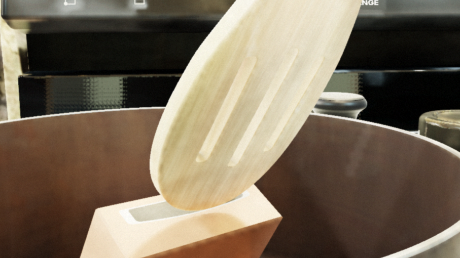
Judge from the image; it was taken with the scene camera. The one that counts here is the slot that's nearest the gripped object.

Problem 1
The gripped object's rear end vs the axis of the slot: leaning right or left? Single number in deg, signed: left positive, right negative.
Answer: 0
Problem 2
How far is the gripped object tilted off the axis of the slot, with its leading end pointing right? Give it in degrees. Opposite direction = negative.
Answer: 0
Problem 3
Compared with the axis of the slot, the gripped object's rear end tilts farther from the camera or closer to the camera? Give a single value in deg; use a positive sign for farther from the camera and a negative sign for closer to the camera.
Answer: 0
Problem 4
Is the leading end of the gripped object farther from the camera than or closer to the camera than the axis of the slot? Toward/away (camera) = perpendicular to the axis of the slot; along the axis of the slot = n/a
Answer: closer
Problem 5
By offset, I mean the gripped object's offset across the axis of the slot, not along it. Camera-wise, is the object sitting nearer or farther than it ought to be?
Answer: nearer
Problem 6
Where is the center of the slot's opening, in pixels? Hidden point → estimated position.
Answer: (191, 204)
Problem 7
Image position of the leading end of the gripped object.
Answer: (203, 205)
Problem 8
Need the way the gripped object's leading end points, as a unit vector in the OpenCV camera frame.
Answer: [-0.36, 0.78, 0.52]
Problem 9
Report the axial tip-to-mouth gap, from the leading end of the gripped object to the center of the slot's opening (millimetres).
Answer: 4.1 mm
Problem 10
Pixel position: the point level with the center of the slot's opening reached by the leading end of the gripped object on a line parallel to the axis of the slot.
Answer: (199, 213)
